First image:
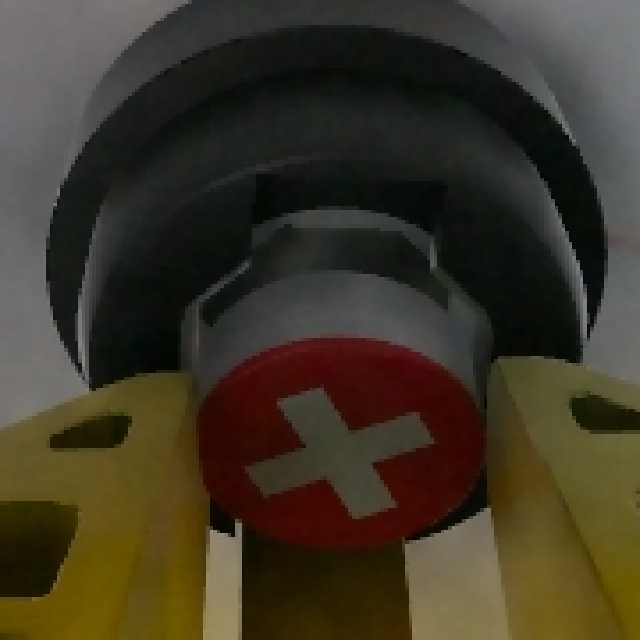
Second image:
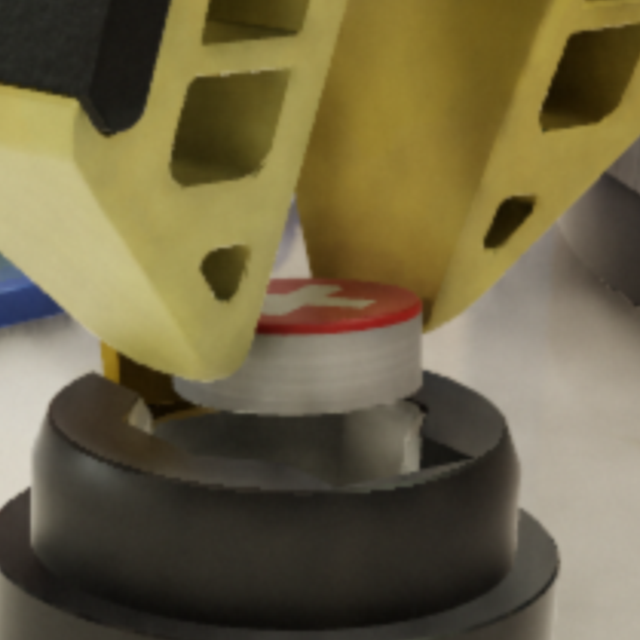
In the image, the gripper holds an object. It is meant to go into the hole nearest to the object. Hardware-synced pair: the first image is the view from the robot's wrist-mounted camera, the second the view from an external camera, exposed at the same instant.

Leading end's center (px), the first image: (334, 372)
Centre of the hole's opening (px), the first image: (335, 351)
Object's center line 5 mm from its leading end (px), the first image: (336, 422)
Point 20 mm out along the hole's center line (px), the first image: (354, 552)
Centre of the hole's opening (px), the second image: (290, 419)
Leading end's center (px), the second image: (297, 388)
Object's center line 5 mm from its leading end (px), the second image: (296, 332)
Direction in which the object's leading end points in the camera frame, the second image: [0.03, 0.97, 0.25]
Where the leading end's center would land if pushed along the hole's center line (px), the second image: (296, 419)
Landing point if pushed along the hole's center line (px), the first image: (331, 347)
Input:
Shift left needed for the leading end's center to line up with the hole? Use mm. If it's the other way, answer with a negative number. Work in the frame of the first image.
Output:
-0.3
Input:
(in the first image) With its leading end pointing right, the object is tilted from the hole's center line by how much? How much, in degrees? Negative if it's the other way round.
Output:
+2
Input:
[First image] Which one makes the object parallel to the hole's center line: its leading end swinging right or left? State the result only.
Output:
Left
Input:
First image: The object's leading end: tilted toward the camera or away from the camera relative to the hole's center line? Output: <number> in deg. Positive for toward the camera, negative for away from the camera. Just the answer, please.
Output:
+6
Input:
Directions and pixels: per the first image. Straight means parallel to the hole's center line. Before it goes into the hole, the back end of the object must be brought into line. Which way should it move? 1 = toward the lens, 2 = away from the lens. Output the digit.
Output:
1
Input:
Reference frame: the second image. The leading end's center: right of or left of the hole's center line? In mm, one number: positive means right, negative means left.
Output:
+0.5
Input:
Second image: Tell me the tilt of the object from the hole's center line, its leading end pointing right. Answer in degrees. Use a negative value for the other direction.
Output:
+3
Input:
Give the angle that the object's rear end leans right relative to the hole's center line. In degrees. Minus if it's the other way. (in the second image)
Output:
-3
